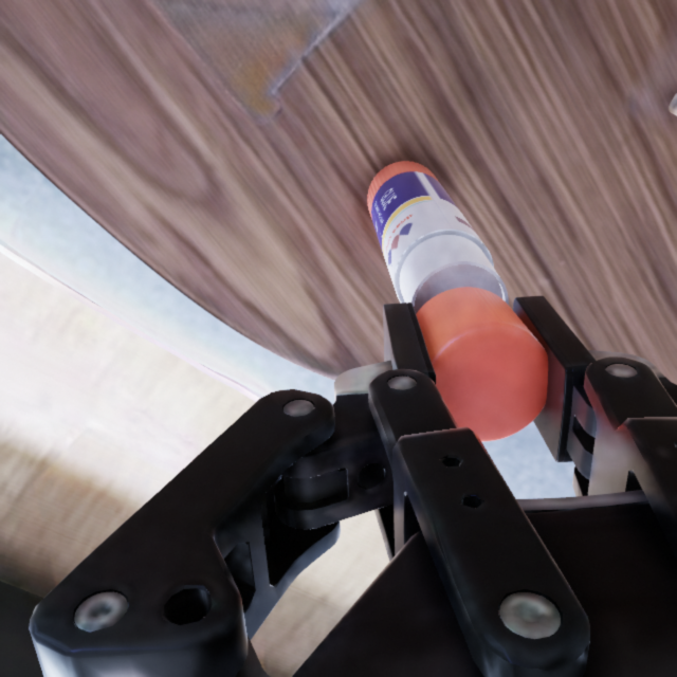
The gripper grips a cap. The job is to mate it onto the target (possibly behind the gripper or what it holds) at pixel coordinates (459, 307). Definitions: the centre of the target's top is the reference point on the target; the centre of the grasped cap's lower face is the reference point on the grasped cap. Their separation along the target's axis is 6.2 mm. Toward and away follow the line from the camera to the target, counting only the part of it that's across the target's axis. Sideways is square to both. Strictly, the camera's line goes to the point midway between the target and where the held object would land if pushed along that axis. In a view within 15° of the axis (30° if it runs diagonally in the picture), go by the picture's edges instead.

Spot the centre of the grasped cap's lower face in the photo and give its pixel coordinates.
[462, 341]
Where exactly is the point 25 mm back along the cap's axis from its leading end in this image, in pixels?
[488, 385]
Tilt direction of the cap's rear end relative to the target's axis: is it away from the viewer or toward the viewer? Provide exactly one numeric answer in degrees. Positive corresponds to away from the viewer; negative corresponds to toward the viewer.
-5.4
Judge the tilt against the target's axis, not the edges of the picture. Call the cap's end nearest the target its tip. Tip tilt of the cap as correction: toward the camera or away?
As correction, the tip should be tilted 5.4° toward the camera.
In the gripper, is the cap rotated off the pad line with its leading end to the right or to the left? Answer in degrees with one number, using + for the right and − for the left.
-1.1
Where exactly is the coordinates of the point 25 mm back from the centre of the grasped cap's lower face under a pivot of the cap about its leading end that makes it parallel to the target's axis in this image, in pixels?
[488, 396]
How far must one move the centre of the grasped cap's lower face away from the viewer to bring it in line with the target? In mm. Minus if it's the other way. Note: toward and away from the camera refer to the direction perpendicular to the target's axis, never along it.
-5.2
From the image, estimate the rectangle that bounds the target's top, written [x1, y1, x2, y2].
[410, 261, 508, 351]
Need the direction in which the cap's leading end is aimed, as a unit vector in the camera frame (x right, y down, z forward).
[-0.05, -0.35, 0.93]
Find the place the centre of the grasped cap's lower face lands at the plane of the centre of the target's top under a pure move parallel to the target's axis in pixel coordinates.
[457, 329]
